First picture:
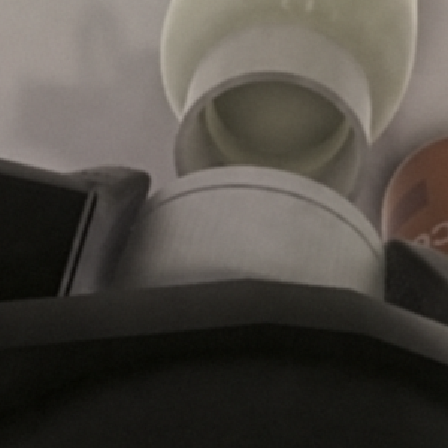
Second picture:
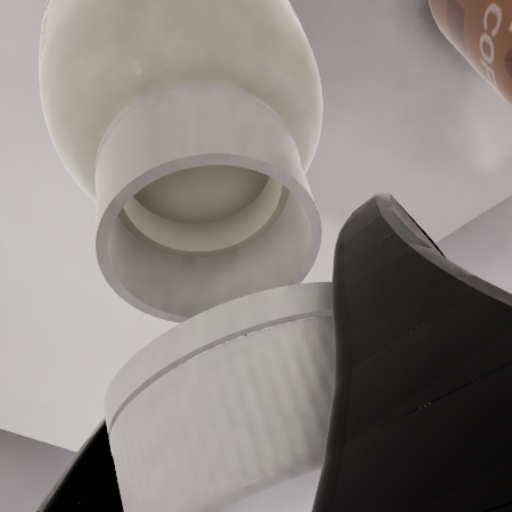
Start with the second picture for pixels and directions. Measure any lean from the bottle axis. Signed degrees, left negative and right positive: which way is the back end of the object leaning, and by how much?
+7°
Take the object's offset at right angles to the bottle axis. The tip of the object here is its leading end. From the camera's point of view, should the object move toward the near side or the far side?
Toward the near side.
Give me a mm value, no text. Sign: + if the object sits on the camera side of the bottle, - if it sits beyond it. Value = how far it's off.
-3.0
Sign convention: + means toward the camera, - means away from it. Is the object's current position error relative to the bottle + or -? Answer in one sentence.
The error is -.
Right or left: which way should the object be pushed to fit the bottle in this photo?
It should be pushed to the left.
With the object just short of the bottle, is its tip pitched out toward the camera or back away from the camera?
Out toward the camera
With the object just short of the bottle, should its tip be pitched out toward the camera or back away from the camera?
Back away from the camera
